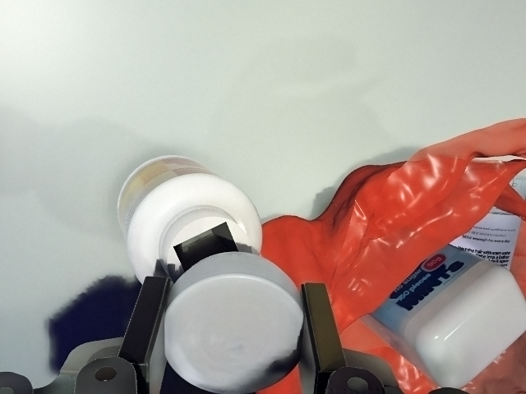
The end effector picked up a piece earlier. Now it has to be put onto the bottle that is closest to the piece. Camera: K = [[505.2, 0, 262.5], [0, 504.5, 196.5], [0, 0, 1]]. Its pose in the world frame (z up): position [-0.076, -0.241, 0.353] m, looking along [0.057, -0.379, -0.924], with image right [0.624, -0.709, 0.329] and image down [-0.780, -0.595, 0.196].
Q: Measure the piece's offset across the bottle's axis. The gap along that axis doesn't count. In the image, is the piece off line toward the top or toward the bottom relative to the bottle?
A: Toward the bottom
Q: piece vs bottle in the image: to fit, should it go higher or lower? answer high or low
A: high
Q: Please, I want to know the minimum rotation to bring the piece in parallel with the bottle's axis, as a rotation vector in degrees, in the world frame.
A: [5, 19, 0]
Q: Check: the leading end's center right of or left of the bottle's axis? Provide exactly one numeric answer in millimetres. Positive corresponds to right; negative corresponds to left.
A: -2
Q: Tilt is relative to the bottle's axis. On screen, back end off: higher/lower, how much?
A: Lower, 10°
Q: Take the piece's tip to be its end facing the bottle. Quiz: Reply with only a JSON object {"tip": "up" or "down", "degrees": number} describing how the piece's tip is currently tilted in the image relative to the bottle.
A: {"tip": "up", "degrees": 10}
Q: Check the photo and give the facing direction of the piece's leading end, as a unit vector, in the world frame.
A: [0.32, -0.09, -0.94]
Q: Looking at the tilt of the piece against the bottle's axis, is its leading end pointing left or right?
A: Right
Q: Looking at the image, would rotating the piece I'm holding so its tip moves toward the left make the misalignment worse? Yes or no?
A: No
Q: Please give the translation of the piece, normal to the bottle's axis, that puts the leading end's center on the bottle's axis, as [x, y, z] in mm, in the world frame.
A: [2.8, 0.1, 0.0]
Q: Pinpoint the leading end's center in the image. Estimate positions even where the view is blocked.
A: (234,305)
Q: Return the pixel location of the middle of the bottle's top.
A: (210,258)
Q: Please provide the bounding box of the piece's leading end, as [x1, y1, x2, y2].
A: [173, 251, 295, 354]
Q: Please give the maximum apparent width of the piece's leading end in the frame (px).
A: 122
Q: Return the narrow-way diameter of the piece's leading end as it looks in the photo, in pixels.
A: 102
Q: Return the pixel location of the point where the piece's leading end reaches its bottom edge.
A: (235,354)
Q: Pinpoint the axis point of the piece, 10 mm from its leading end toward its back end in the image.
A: (234,326)
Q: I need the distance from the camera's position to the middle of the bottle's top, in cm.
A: 18.7 cm
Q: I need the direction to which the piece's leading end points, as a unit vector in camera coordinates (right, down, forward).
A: [-0.04, -0.38, 0.92]
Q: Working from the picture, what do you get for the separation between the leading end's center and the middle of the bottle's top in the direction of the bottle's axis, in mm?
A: 38
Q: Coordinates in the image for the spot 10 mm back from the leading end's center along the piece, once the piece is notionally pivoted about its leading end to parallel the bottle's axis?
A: (244,319)
